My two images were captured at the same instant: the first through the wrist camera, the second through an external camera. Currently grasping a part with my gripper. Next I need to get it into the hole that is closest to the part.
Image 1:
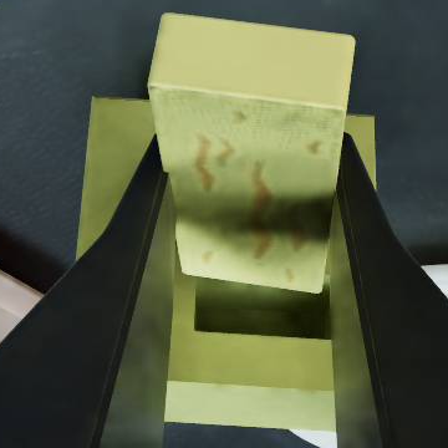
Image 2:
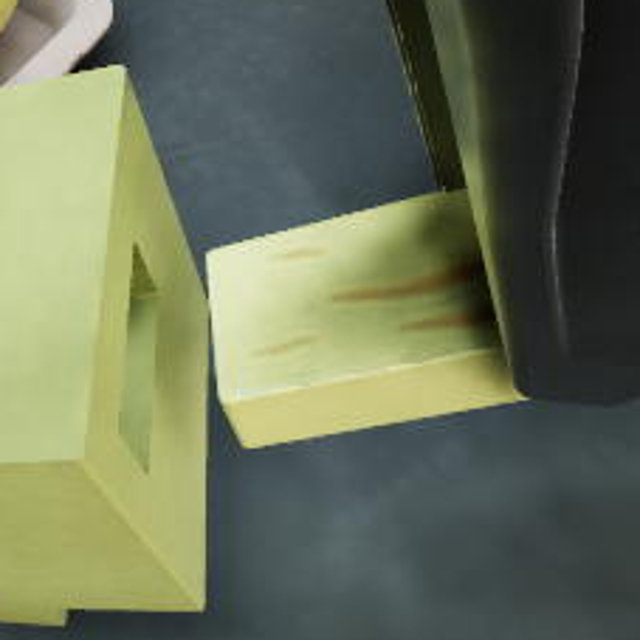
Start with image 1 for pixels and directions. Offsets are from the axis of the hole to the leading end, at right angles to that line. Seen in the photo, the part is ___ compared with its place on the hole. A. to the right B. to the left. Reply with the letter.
B
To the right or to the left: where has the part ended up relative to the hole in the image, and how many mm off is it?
To the left, 4.6 mm
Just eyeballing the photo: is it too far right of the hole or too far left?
It's too far left.
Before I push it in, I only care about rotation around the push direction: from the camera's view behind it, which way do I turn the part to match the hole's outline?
Counterclockwise
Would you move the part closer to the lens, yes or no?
Yes
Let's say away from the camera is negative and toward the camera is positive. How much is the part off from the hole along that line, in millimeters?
-4.2 mm
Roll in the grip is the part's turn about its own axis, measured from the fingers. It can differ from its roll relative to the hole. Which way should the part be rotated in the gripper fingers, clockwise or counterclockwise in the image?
Counterclockwise
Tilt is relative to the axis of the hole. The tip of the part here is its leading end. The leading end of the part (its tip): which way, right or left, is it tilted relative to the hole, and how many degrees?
Right, 5°
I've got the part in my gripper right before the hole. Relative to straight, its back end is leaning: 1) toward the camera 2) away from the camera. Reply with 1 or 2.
1
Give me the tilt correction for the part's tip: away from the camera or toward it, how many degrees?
Toward the camera, 6°
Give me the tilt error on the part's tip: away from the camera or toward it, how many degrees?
Away from the camera, 6°
